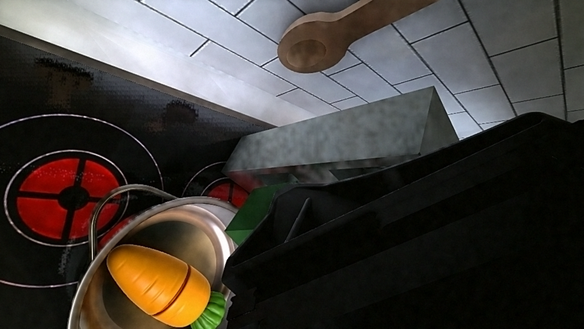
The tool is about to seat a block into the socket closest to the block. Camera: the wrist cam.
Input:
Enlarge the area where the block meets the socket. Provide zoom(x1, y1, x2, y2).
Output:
zoom(220, 110, 380, 270)
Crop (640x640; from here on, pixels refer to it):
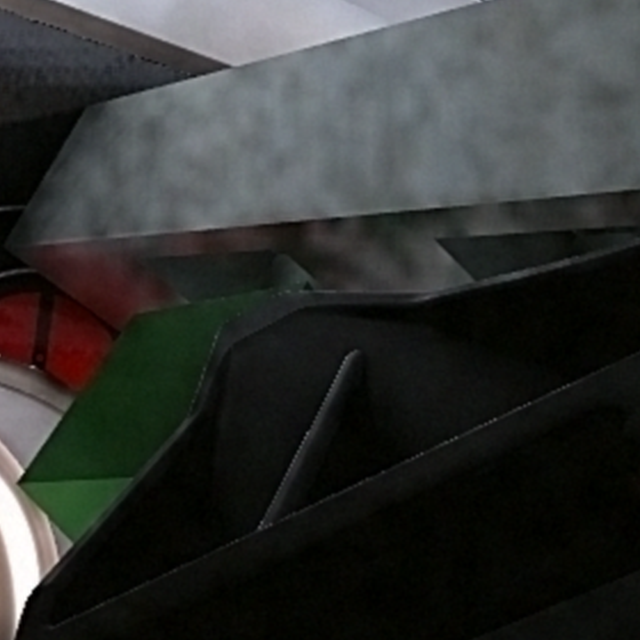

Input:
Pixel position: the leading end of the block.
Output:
(257,356)

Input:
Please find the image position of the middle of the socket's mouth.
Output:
(255,299)

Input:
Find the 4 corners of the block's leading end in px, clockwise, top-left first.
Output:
(133,314), (307,280), (390,400), (216,417)

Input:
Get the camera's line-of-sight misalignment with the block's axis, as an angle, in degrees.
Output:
55

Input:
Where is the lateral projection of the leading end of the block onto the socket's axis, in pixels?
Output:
(218,378)

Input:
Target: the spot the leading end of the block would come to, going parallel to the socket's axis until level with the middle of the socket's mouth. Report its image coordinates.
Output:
(297,269)

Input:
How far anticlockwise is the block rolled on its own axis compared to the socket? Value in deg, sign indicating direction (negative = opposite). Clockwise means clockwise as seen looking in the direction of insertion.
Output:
-2

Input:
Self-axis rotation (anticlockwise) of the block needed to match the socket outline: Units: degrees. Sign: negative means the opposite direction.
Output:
2

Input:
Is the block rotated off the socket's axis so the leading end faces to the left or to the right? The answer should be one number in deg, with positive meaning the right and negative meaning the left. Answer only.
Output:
4

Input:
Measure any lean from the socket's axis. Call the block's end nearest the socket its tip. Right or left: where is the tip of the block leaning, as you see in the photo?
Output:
right

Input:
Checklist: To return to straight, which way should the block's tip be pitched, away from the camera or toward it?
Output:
The tip should be pitched 17° toward the camera.

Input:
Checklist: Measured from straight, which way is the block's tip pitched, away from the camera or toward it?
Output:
The tip is pitched 17° away from the camera.

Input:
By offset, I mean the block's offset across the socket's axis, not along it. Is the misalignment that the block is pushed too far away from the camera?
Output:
No

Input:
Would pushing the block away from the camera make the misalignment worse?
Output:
No
